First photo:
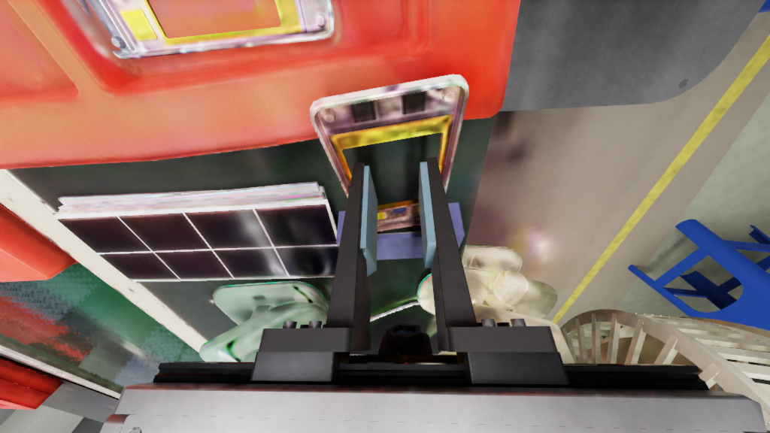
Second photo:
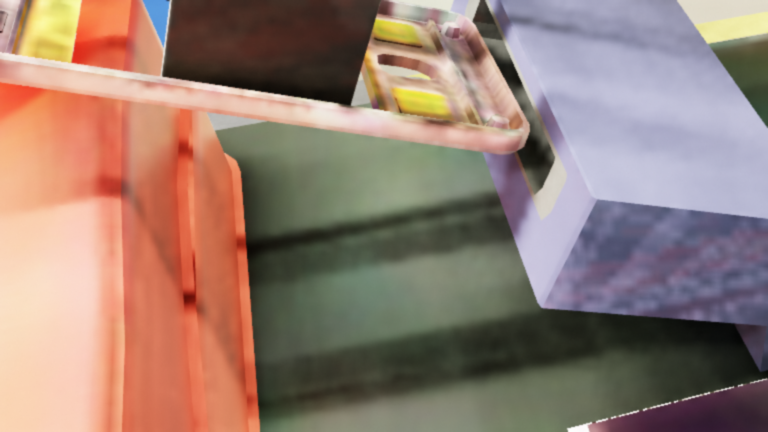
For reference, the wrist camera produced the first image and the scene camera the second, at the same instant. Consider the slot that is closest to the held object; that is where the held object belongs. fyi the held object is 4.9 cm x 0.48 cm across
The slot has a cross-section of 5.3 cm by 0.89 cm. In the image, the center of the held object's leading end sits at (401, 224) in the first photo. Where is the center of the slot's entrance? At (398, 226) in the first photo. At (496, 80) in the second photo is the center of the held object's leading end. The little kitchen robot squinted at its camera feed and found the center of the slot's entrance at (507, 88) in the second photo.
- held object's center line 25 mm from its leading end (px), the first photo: (399, 206)
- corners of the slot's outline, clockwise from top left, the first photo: (358, 222), (438, 217), (440, 229), (358, 235)
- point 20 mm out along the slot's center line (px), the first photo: (395, 212)
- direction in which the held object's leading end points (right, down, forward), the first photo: [0.11, 0.45, 0.89]
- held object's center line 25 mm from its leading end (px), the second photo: (366, 59)
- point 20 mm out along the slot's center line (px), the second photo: (403, 73)
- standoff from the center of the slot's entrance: 1 mm
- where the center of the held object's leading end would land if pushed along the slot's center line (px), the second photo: (504, 82)
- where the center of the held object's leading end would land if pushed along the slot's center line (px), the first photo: (401, 225)

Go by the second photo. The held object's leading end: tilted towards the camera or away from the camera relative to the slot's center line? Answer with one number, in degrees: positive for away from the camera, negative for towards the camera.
-1.0

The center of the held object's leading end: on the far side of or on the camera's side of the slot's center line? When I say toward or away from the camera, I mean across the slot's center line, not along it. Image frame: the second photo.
far side

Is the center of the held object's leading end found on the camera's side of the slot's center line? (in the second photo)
no

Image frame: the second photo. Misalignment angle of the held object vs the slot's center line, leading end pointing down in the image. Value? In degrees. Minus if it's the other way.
1.0

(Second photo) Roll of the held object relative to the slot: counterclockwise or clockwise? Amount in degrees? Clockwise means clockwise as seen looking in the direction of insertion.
6.3° counterclockwise

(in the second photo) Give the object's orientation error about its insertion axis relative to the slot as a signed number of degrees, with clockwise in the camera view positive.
-6.3°

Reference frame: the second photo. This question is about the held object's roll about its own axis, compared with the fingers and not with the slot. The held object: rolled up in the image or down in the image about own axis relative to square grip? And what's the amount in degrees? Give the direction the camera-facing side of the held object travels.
6.7° up
